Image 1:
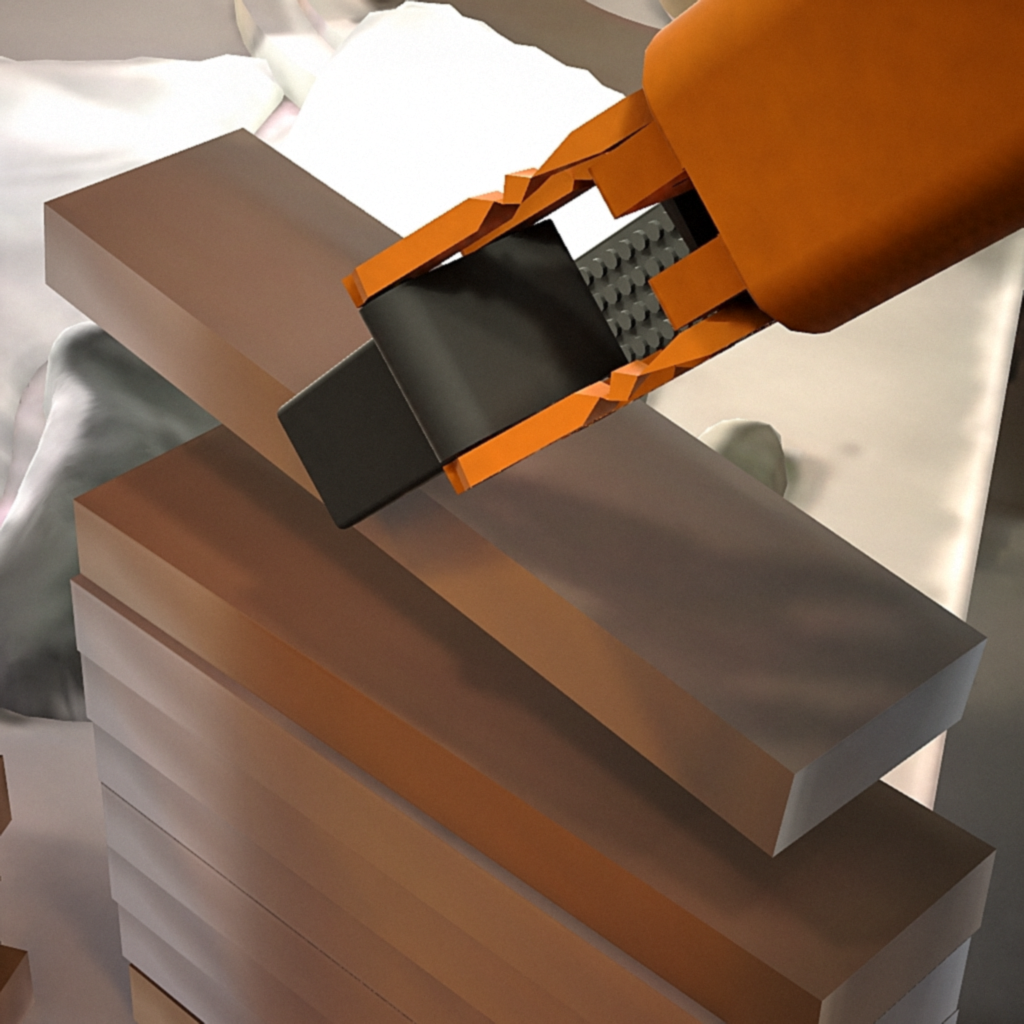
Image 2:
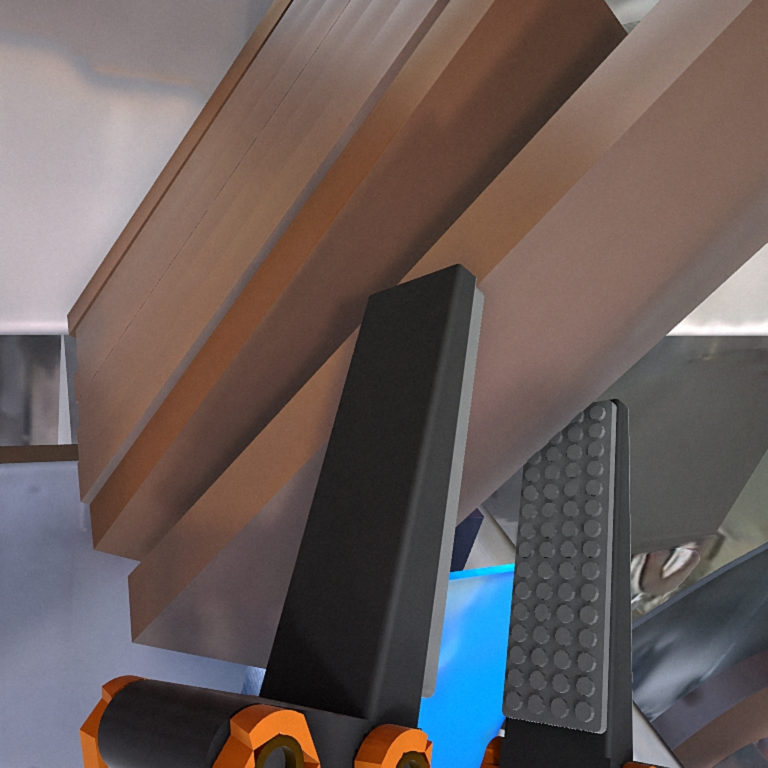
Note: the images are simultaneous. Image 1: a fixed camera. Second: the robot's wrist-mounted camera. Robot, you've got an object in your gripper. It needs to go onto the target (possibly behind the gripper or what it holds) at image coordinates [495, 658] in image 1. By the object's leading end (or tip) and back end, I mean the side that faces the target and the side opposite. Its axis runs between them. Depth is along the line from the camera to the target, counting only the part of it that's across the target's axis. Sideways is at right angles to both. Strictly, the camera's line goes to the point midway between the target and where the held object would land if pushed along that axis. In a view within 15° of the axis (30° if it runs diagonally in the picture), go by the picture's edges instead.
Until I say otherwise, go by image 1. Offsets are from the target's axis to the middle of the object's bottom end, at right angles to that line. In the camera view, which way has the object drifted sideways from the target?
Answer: To the left
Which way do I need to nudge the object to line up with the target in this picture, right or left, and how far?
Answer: Right, 6 mm
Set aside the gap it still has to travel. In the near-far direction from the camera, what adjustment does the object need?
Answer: Move it nearer the camera.
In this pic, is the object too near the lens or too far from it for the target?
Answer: Too far
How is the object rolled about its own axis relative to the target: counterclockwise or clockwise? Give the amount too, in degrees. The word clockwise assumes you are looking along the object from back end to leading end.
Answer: clockwise, 2 degrees
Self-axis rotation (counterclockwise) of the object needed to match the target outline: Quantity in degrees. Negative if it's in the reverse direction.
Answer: 2
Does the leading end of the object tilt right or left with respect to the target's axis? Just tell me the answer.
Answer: left
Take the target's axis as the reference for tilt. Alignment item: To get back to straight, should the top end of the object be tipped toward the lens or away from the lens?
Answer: The top end should be tipped 4° away from the lens.
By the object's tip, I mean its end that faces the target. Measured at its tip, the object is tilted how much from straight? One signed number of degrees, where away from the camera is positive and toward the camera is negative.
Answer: +4°
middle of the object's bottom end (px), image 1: (467, 484)
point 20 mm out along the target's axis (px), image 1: (498, 566)
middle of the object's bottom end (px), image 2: (457, 347)
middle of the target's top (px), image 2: (366, 317)
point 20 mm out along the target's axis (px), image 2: (399, 356)
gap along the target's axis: 30 mm
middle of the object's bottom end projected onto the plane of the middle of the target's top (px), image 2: (401, 289)
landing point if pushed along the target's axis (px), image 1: (464, 623)
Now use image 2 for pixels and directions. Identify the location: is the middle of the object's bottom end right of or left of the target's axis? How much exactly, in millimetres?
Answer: right, 11 mm
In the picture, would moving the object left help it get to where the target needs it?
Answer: Yes
